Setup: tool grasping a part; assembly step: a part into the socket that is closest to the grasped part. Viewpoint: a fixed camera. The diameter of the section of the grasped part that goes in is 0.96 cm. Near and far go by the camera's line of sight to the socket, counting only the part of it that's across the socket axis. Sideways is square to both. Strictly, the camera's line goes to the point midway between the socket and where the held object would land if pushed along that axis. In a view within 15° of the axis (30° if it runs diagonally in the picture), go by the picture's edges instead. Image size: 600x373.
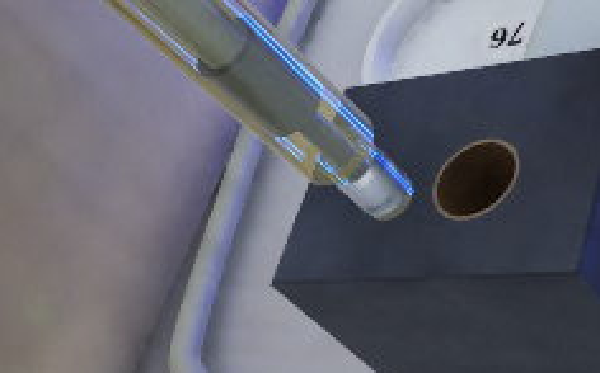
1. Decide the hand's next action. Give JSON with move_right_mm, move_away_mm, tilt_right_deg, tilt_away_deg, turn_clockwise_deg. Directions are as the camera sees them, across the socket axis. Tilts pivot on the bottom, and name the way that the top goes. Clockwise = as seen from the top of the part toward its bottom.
{"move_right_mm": 9.1, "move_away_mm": 1.9, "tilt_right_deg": 2, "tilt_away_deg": 2, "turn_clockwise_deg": 0}
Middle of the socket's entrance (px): [475, 178]
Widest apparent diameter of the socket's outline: 90 px
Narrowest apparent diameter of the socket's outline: 60 px
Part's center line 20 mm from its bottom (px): [288, 104]
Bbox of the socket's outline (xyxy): [436, 142, 515, 216]
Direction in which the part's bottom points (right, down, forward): [0.54, 0.49, 0.69]
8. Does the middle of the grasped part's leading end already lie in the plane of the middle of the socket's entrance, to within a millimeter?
No
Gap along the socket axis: 8 mm
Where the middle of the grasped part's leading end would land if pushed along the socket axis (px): [428, 235]
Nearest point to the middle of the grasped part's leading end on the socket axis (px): [440, 139]
